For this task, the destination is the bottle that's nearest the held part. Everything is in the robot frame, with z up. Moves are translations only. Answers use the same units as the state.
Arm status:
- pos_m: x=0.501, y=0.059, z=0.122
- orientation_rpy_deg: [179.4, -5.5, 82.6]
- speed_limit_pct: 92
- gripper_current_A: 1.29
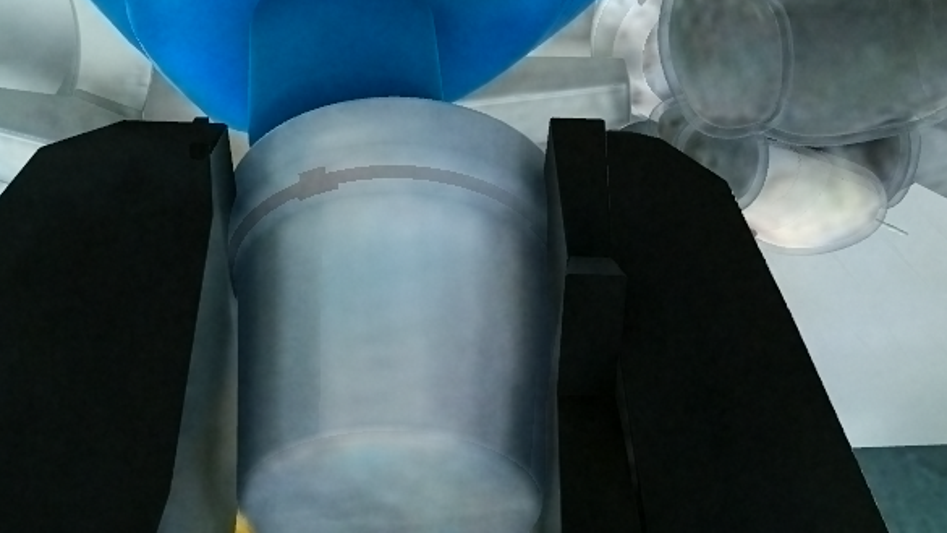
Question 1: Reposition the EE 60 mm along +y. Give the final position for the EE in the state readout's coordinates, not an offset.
x=0.501, y=0.119, z=0.122
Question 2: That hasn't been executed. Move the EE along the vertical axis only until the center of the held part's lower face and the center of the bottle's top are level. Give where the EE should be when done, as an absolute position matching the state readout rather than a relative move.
x=0.501, y=0.059, z=0.114
